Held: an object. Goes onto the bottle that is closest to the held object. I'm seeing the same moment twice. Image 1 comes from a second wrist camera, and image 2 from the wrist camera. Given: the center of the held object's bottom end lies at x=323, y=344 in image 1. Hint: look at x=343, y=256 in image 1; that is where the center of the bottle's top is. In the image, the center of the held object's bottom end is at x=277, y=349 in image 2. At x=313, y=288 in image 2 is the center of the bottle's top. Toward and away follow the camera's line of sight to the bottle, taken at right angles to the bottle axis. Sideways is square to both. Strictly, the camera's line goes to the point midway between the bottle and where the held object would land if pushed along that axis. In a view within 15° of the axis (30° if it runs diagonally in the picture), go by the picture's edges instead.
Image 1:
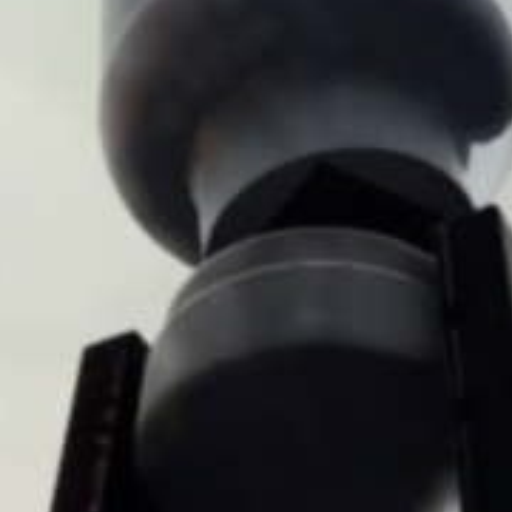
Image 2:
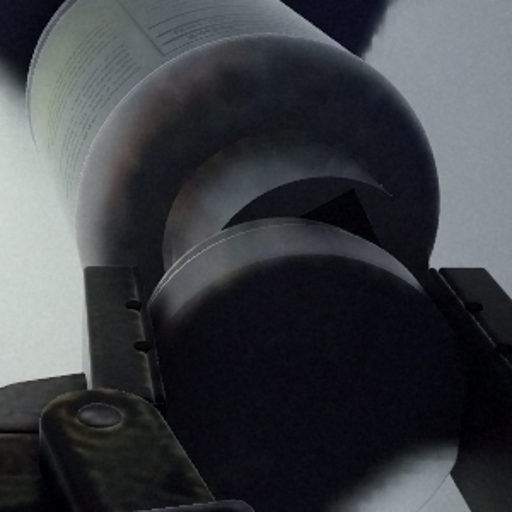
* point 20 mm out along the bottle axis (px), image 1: x=373, y=398
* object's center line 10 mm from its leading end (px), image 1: x=323, y=418
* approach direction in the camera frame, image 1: [-0.10, -0.52, 0.85]
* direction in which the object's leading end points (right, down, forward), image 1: [0.04, -0.54, 0.84]
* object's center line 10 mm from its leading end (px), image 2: x=292, y=385
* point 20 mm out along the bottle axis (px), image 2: x=369, y=362
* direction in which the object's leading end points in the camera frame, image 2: [0.02, -0.25, 0.97]
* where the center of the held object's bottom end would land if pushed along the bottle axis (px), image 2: x=265, y=329
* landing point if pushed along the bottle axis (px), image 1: x=316, y=308
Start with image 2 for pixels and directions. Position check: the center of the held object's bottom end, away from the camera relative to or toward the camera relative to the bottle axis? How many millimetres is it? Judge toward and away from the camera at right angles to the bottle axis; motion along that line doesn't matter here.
away, 1.1 mm
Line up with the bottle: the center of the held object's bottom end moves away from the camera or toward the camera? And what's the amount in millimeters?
toward, 1.1 mm
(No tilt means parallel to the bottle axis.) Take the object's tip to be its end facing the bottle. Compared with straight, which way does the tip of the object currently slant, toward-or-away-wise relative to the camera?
Away from the camera
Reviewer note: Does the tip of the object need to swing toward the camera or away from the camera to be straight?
The tip needs to swing 6.5° toward the camera.
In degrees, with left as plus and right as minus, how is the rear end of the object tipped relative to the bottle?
+4.3°
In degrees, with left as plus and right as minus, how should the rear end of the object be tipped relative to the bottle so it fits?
-4.3°
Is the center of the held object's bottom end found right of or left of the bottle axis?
left
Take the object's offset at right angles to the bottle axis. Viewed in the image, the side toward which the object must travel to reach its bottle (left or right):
Right
